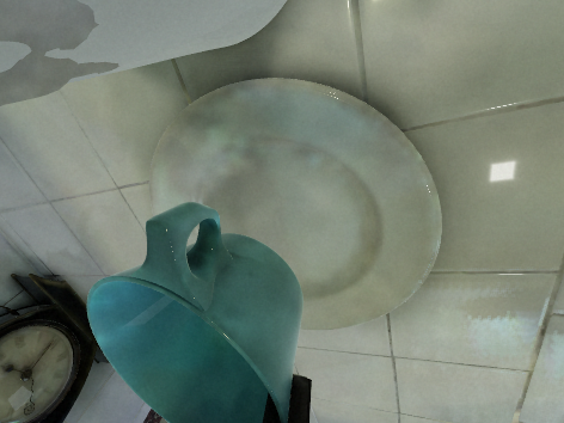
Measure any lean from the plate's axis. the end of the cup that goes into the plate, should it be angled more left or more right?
left
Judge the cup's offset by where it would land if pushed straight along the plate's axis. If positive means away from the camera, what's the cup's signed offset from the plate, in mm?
-9 mm
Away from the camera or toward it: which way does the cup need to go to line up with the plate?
away
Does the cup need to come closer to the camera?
No.
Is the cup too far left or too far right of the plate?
left
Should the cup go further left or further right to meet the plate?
right
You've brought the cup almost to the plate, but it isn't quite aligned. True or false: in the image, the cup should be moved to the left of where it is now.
False
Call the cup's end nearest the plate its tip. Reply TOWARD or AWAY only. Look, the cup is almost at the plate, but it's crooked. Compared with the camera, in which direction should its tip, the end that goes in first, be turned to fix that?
TOWARD
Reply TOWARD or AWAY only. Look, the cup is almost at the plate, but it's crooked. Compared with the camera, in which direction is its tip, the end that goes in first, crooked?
AWAY
